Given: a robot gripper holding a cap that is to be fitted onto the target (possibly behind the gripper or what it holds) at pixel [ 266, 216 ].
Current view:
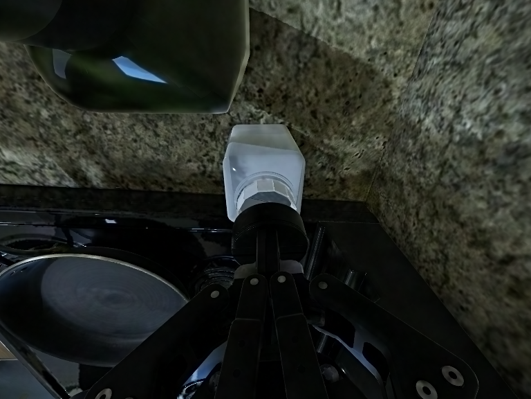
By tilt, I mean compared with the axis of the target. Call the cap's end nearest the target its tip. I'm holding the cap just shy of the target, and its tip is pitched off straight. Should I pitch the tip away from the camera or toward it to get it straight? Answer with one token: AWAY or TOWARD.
AWAY

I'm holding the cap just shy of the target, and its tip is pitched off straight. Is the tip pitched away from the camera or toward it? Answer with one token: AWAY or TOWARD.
TOWARD

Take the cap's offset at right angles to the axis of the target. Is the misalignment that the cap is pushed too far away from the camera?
Yes

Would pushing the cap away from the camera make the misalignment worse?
Yes
